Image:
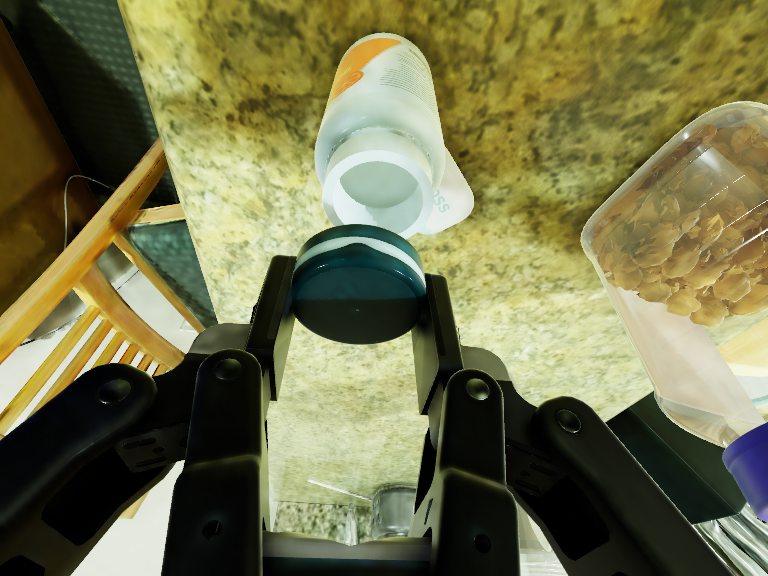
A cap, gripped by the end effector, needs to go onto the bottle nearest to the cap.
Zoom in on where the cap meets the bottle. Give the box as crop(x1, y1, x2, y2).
crop(190, 110, 470, 390)
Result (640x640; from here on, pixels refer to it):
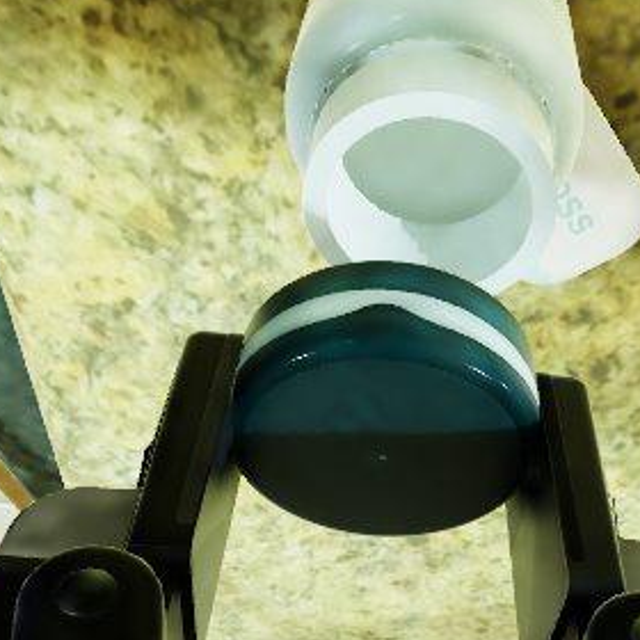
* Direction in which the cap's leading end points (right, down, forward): [0.01, -0.75, 0.66]
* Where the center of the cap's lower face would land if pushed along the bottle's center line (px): (400,260)

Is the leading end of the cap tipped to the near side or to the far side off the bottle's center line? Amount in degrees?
0°
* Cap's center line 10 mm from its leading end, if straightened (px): (383,429)
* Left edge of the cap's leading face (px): (240,363)

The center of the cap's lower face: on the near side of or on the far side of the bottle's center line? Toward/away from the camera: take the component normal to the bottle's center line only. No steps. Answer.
Far side

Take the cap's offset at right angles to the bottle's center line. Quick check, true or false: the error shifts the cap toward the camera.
False
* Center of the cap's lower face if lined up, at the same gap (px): (421,326)
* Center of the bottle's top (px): (429,212)
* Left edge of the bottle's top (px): (300,200)
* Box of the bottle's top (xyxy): [303, 93, 556, 307]
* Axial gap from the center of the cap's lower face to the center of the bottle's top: 25.1 mm
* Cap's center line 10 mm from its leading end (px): (384,429)
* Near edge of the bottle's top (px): (441,92)
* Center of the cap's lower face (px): (388,374)
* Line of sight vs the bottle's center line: 35°
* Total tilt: 1°
